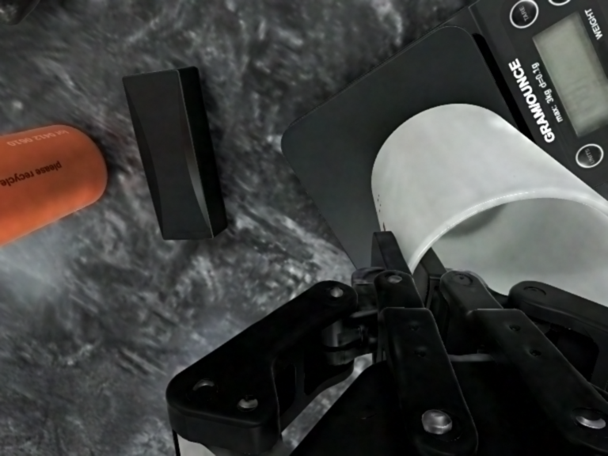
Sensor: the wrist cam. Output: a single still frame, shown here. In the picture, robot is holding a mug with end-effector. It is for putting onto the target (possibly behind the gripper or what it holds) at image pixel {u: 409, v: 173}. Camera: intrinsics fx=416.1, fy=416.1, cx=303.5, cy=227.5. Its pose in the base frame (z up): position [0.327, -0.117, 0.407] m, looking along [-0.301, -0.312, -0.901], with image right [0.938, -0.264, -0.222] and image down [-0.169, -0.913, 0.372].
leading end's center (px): (443, 175)
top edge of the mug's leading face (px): (457, 102)
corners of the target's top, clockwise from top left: (270, 137), (461, 11), (561, 212), (371, 294)
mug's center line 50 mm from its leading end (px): (473, 223)
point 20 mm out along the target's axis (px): (409, 182)
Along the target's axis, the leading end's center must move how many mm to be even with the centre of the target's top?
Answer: Can't tell exactly when looking along the axis: about 11 to 39 mm. A side view would help.
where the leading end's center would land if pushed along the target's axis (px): (440, 164)
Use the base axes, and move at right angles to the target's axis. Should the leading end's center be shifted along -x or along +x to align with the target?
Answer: -x
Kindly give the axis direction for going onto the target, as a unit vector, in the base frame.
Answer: [0.00, 0.00, -1.00]
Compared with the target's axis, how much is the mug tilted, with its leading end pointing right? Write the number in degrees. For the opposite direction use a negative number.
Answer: -11.5
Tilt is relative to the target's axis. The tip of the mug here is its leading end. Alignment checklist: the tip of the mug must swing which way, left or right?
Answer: right
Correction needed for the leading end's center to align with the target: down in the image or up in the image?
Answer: down
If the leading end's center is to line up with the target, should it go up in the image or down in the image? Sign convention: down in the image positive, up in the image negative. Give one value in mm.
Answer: 6.5
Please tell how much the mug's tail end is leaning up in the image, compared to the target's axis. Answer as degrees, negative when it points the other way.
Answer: -10.1
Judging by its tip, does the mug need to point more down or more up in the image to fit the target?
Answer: down
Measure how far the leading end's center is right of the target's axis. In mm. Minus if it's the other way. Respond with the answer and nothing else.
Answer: 17.5
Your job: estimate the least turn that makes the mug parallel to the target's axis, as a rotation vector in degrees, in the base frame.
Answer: [-13, -8, 0]
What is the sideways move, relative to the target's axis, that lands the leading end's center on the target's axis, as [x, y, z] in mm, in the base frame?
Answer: [-18.6, -1.5, 0.0]
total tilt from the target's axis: 15.4 deg
